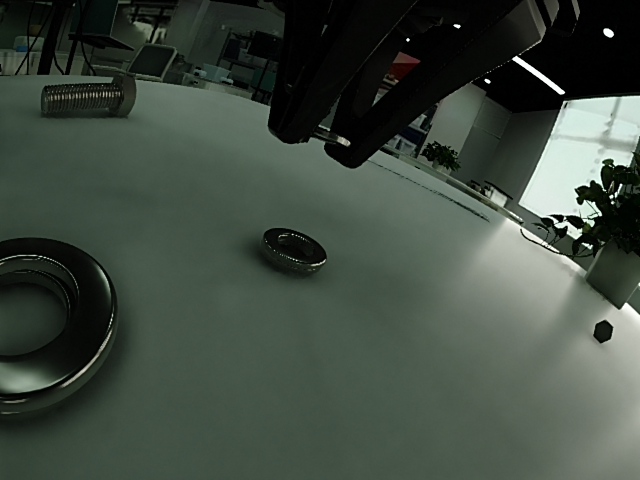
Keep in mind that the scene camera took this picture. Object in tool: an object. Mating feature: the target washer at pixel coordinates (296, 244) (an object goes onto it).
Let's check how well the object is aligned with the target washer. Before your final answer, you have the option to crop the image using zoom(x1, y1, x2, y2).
zoom(160, 90, 410, 340)
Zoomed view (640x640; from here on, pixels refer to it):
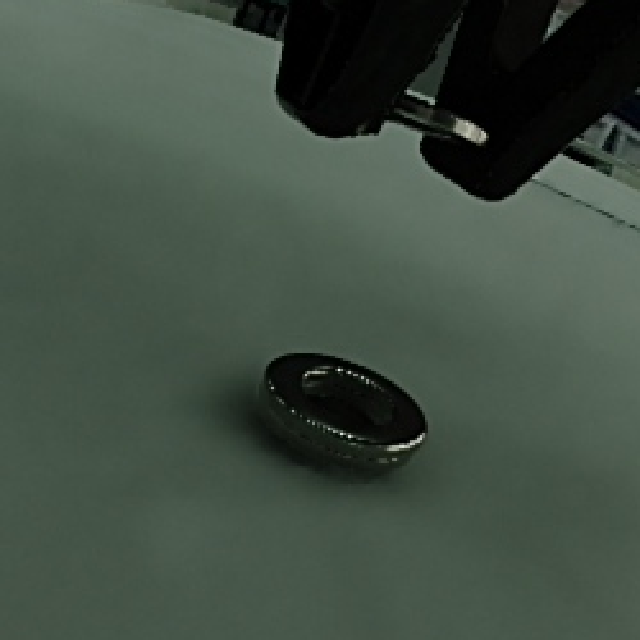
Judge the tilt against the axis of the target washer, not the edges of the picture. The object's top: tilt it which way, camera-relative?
Toward the camera.
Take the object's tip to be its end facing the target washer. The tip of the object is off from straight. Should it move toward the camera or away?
away
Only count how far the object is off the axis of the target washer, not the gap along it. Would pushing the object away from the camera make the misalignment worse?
Yes
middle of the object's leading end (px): (403, 120)
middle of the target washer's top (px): (348, 394)
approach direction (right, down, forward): [-0.37, 0.84, 0.39]
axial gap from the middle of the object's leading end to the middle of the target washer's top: 29.6 mm
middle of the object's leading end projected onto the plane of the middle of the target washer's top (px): (314, 346)
